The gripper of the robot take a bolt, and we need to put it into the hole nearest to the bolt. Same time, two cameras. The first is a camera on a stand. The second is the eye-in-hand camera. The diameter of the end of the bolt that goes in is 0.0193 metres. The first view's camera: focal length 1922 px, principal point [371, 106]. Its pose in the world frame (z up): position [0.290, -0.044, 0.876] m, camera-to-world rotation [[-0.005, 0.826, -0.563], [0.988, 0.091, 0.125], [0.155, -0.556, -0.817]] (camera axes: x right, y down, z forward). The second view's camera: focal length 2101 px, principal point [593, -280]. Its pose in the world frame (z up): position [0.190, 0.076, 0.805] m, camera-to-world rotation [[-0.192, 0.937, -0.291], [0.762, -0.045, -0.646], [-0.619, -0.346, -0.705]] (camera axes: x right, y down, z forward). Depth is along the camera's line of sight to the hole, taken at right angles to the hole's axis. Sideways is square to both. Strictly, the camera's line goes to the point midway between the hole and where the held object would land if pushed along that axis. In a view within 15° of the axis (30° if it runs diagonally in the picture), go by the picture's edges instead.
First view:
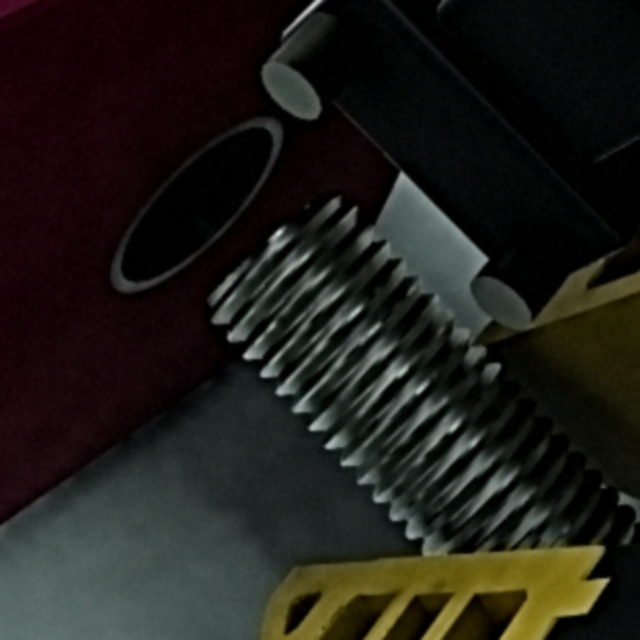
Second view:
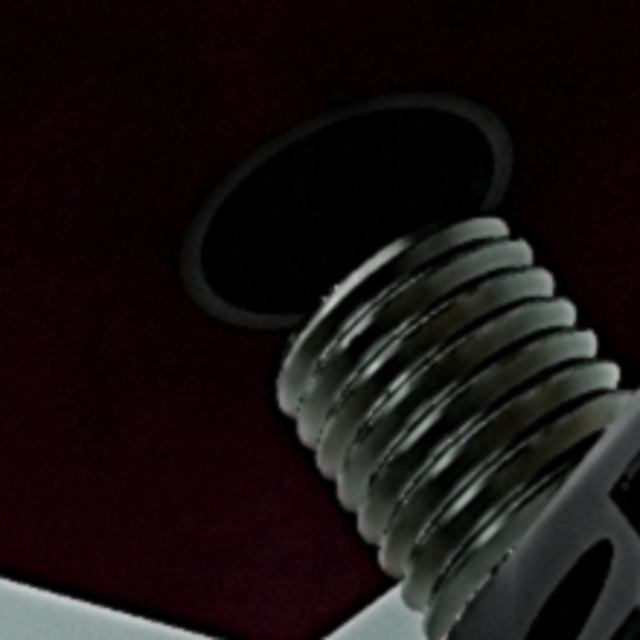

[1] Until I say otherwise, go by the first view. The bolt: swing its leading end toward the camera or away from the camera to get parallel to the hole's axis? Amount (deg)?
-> Away, 14°
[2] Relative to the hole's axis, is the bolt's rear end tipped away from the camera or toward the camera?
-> Away
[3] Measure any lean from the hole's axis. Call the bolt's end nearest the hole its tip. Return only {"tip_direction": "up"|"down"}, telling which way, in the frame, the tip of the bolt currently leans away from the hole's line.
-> {"tip_direction": "up"}
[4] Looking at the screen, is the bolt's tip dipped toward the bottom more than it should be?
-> No
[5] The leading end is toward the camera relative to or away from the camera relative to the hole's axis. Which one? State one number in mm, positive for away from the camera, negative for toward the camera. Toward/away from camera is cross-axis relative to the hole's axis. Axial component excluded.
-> -1.5
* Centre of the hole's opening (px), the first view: [198, 205]
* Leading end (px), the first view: [267, 243]
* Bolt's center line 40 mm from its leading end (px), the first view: [527, 527]
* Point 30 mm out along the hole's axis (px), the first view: [397, 397]
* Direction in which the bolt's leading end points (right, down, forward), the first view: [-0.68, -0.73, 0.06]
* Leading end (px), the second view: [385, 299]
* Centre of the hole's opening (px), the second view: [351, 214]
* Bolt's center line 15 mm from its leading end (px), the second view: [511, 483]
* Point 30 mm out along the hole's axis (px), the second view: [515, 592]
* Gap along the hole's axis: 9.0 mm
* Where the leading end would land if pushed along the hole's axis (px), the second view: [341, 196]
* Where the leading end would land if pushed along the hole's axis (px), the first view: [209, 187]
